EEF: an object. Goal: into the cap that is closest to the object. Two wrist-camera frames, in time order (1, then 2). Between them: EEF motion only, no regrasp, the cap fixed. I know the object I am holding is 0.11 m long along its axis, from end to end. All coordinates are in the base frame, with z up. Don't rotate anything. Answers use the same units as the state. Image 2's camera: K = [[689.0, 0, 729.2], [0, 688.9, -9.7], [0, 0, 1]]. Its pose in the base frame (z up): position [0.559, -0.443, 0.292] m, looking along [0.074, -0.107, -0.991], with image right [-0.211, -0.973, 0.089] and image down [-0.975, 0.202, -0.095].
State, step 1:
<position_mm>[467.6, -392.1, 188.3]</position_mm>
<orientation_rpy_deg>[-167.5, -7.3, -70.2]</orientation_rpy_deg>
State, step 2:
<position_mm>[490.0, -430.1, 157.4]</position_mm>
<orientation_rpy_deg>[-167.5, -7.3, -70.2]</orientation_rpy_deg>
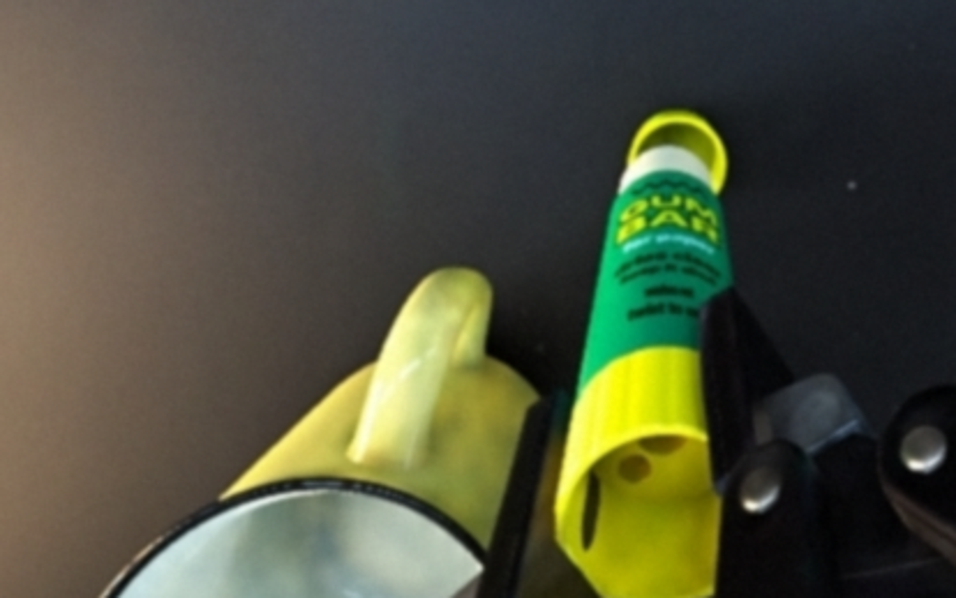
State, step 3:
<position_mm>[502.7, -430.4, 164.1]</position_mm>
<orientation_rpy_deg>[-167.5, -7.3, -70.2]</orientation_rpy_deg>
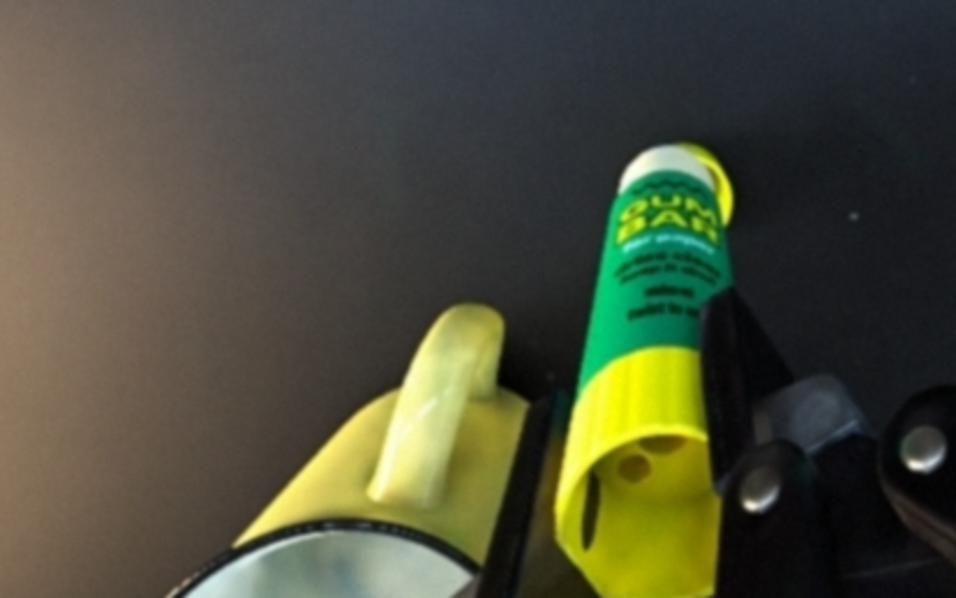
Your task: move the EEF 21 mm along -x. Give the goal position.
[481.7, -430.4, 164.1]
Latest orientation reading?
[-167.5, -7.3, -70.2]
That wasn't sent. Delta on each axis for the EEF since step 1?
[35.1, -38.3, -24.2]
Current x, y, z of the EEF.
[502.7, -430.4, 164.1]
